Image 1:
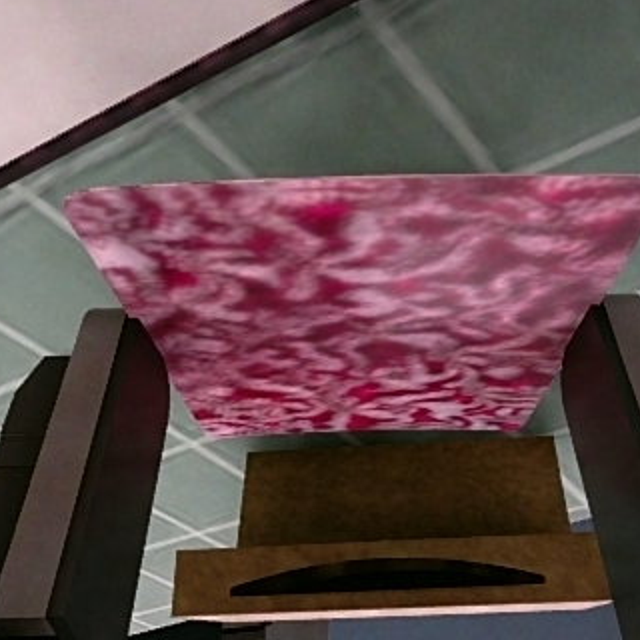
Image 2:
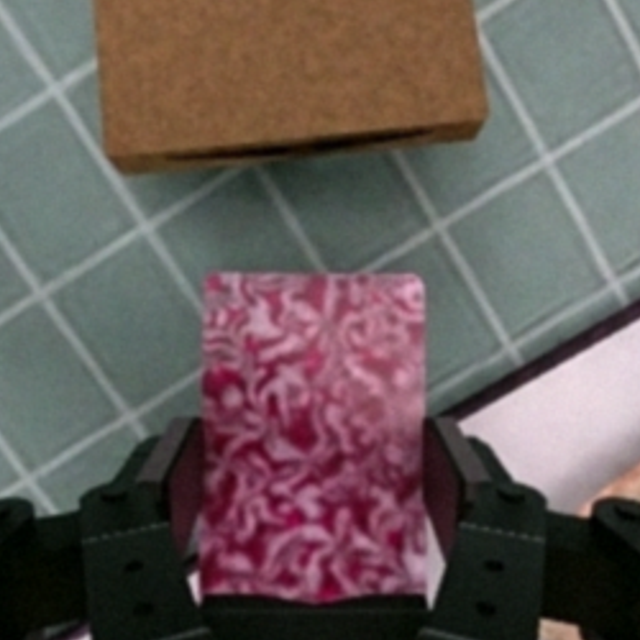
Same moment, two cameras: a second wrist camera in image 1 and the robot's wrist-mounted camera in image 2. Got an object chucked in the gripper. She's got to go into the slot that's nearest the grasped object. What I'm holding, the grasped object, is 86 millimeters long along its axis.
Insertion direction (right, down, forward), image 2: [-0.11, -0.99, 0.12]
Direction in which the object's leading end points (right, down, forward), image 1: [0.00, 0.55, 0.83]
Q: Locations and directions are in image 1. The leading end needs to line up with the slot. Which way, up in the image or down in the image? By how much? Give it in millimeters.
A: Down, 21.4 mm
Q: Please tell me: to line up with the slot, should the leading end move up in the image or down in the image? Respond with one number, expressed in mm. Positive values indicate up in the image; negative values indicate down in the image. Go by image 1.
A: -21.4
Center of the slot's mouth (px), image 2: (300, 148)
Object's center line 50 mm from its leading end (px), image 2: (313, 470)
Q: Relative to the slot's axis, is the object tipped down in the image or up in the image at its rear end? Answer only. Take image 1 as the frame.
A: Up
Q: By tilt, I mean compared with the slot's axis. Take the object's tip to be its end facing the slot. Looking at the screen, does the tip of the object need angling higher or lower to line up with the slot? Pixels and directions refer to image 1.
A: Higher
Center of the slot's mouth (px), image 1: (384, 573)
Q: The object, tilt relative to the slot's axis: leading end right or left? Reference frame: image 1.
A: Left
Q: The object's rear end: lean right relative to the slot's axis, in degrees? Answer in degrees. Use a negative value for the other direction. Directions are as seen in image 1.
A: 6
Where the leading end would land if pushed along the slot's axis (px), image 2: (303, 181)
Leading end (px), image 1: (364, 431)
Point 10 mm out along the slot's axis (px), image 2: (305, 190)
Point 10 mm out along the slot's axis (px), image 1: (379, 570)
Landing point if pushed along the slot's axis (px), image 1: (377, 458)
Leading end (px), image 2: (314, 273)
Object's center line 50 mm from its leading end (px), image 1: (365, 328)
